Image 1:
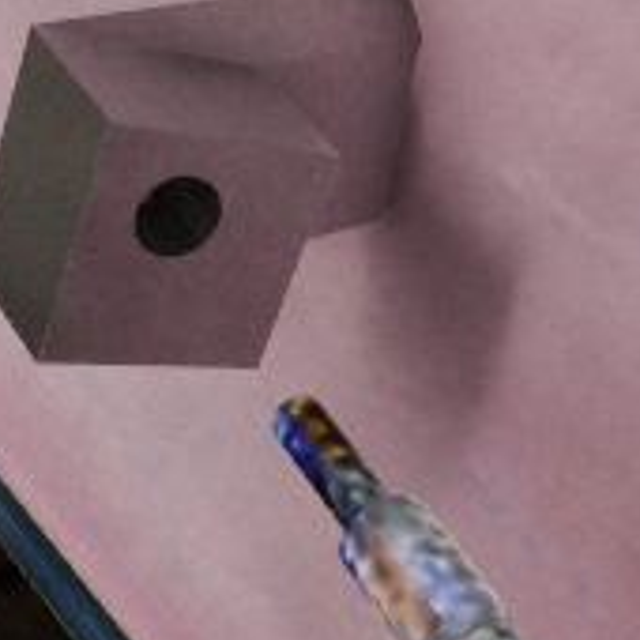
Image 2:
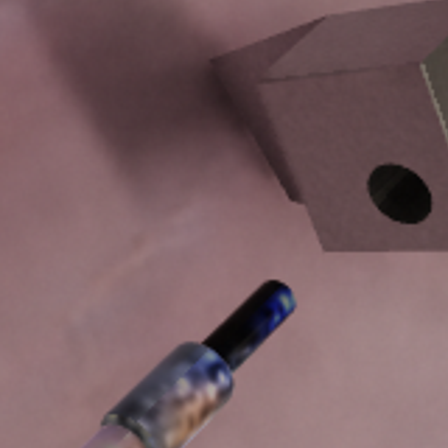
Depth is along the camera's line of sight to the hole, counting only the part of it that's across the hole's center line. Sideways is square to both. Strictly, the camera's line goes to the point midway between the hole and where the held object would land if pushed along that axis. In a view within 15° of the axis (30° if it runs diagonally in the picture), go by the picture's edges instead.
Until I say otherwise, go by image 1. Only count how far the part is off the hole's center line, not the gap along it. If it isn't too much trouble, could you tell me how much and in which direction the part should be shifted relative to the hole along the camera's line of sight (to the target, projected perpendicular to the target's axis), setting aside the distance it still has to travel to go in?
1.8 mm toward the camera

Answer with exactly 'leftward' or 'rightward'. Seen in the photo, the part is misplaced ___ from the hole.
leftward

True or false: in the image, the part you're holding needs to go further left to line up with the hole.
False
